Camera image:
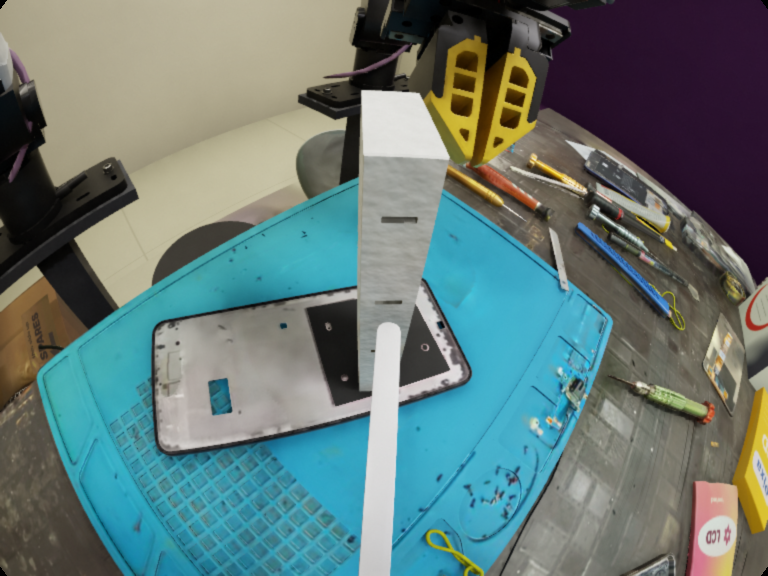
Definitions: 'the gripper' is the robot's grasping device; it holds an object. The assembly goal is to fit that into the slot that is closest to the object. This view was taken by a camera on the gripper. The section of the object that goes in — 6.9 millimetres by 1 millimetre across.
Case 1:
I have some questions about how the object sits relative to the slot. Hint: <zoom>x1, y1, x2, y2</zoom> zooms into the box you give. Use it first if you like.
<zoom>300, 230, 480, 410</zoom>
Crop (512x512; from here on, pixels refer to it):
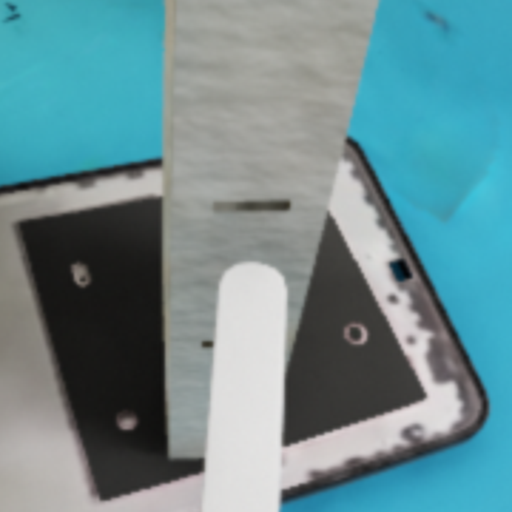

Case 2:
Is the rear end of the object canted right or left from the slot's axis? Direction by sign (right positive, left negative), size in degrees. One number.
-7

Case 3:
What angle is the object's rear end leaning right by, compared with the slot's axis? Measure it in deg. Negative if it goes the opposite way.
-7

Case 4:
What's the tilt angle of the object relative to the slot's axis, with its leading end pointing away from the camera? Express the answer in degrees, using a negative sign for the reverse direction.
-1

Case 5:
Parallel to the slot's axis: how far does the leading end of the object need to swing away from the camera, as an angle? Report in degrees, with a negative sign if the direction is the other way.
+1

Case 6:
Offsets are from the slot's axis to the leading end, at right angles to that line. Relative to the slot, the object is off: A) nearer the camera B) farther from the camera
B

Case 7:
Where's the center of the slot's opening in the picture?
(251, 206)

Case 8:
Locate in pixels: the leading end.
(253, 264)

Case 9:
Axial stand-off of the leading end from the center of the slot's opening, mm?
4 mm

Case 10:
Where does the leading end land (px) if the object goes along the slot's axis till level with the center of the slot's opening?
(250, 227)
